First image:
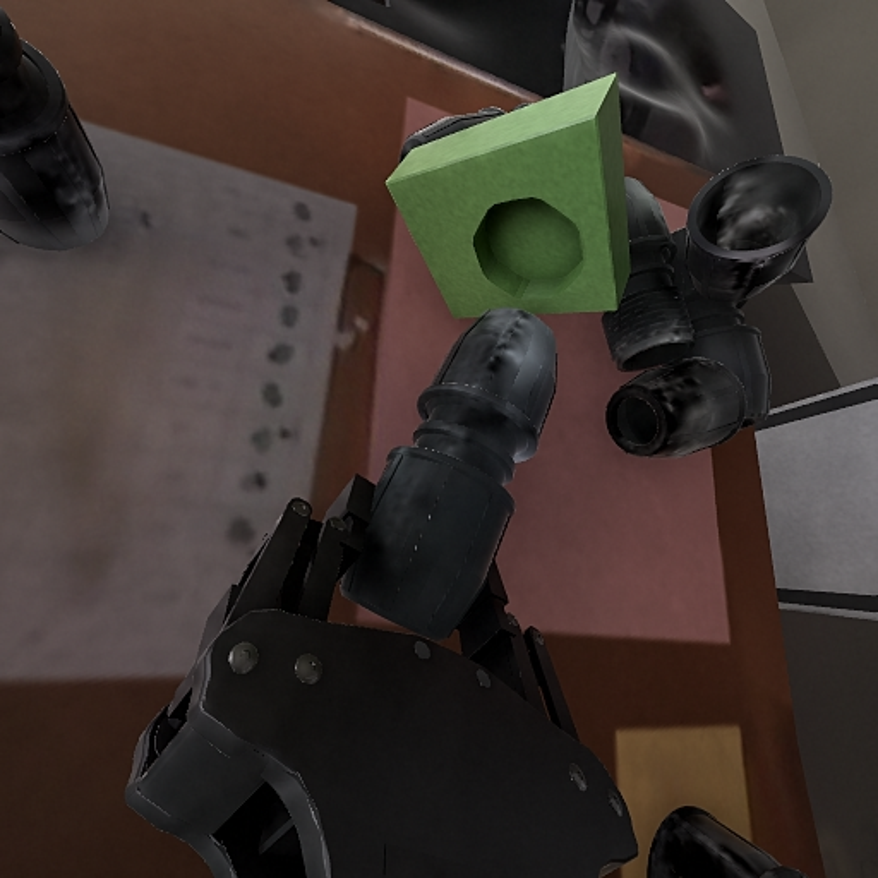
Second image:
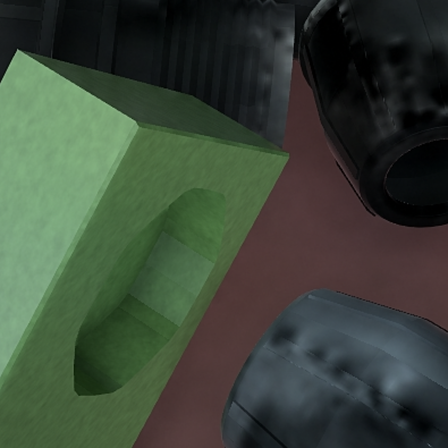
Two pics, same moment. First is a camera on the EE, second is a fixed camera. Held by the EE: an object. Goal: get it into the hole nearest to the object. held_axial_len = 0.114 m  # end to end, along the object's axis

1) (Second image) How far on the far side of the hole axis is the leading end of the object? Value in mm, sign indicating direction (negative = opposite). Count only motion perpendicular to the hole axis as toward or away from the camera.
25.6

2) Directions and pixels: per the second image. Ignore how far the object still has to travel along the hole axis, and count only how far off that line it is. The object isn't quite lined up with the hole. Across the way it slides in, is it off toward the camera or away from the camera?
away

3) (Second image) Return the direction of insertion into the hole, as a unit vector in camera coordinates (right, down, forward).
[-0.81, -0.49, 0.32]

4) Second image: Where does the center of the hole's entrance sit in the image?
(152, 293)

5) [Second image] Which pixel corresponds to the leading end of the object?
(272, 365)

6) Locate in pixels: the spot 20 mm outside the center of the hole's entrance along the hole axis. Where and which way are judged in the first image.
(507, 291)

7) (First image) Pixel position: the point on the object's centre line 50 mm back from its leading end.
(470, 439)

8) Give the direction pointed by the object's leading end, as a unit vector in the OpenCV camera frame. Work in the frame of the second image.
[-0.82, -0.48, 0.32]

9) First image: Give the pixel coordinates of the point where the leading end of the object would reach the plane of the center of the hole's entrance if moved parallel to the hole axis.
(529, 308)

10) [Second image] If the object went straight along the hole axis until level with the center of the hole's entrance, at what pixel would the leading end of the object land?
(196, 316)

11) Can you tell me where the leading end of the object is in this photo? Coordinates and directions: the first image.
(515, 338)

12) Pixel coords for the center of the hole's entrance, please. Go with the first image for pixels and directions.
(525, 254)
